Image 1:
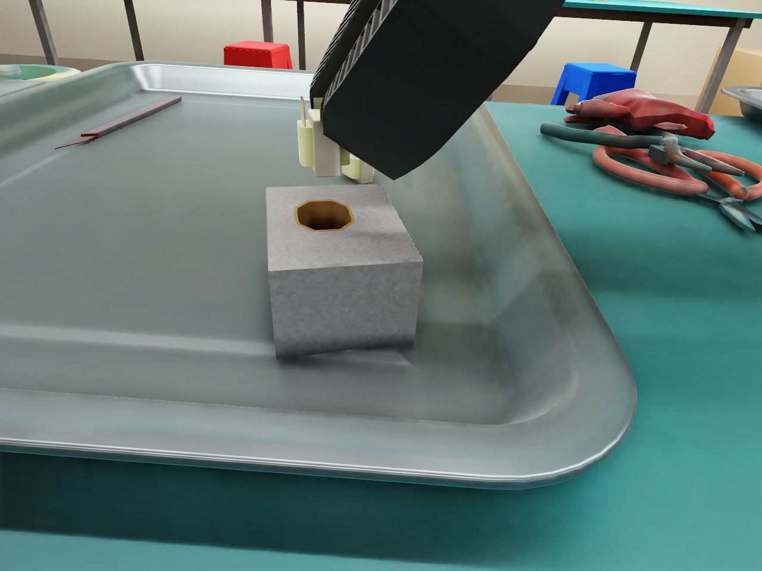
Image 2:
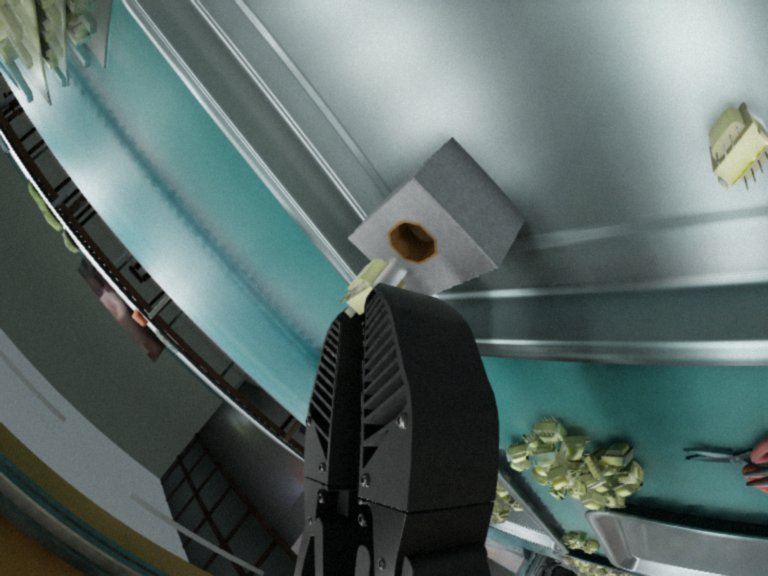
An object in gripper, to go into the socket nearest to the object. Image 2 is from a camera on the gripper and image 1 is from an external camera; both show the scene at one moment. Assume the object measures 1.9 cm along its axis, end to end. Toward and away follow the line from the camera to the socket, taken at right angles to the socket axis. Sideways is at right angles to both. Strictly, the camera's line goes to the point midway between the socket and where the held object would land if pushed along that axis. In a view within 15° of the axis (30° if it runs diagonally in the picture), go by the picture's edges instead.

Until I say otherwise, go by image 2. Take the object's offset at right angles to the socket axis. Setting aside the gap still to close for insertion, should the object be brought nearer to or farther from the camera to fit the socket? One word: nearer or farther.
nearer
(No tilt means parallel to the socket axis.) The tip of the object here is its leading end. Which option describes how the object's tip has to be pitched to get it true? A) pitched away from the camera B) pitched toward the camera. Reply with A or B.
B
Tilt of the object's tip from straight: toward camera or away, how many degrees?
Away, 5°
